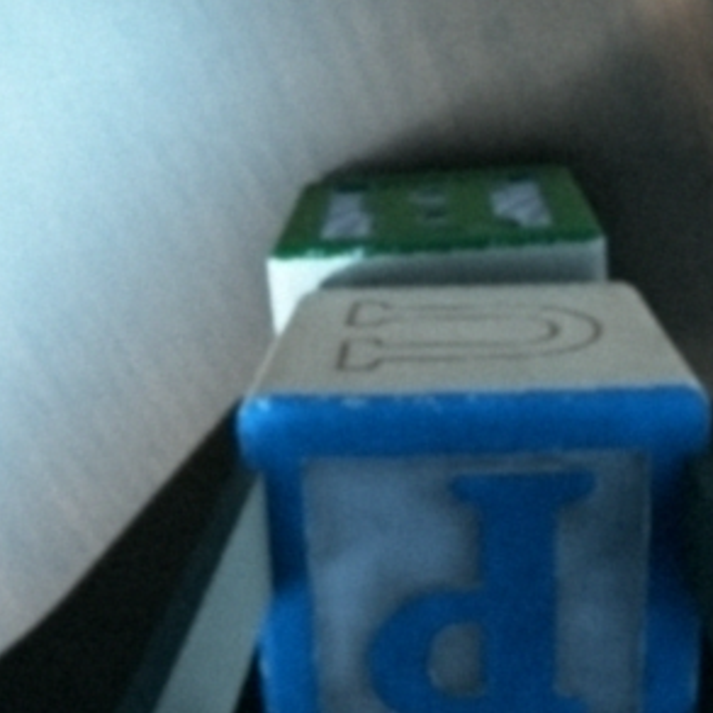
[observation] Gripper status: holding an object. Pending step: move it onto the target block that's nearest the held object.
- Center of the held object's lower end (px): (469, 446)
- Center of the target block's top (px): (446, 401)
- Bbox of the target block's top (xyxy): [265, 230, 612, 553]
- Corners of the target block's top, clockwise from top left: (265, 252), (604, 230), (612, 531), (303, 553)
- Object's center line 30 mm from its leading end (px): (479, 604)
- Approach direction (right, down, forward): [-0.05, -0.19, 0.98]
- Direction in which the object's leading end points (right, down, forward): [-0.04, -0.11, 0.99]
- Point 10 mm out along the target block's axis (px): (448, 448)
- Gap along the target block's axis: 2.8 mm
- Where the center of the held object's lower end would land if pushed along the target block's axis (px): (468, 433)
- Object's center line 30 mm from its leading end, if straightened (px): (484, 632)
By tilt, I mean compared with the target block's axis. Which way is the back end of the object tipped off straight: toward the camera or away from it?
The back end is tipped toward the camera.
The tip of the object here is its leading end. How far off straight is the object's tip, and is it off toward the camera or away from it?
4.3°, away from the camera
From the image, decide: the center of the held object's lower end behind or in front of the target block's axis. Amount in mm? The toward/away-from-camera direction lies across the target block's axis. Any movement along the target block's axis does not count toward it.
Behind, 3.4 mm
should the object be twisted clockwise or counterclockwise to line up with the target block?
counterclockwise
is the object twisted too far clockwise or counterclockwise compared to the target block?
clockwise
